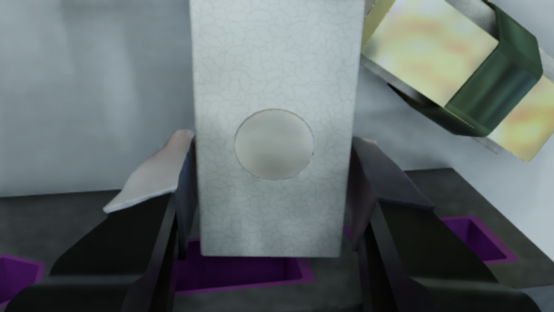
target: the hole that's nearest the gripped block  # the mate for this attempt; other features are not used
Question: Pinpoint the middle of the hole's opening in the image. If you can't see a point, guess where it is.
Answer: (225, 261)
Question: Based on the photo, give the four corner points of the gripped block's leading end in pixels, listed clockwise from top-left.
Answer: (207, 211), (333, 213), (340, 259), (200, 257)
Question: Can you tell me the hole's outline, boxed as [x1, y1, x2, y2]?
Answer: [152, 233, 303, 293]
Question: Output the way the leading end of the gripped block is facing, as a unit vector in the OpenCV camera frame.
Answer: [-0.04, 0.86, 0.50]
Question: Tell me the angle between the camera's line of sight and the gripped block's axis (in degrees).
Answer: 53.1°
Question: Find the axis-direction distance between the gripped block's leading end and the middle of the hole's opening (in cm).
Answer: 0.94 cm
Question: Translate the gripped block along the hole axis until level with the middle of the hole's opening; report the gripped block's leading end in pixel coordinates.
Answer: (270, 261)
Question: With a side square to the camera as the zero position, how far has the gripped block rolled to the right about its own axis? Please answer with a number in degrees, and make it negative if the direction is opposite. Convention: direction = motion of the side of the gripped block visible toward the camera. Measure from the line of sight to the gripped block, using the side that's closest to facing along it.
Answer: 0.9
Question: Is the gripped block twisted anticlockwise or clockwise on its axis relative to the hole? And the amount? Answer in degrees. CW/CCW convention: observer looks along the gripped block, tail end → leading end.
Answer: clockwise, 9.9°
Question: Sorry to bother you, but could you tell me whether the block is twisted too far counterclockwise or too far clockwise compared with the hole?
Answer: Clockwise
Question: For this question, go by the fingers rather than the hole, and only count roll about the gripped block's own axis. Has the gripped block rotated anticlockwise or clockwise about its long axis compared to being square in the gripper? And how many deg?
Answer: clockwise, 1.2°
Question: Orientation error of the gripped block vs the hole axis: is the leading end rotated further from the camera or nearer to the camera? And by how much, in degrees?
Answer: further, 6.3°
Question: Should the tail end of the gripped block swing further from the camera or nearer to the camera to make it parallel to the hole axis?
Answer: further
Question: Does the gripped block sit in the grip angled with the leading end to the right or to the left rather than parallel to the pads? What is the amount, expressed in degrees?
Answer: right, 1.2°
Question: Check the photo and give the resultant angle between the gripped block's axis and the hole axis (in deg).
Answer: 6.3°
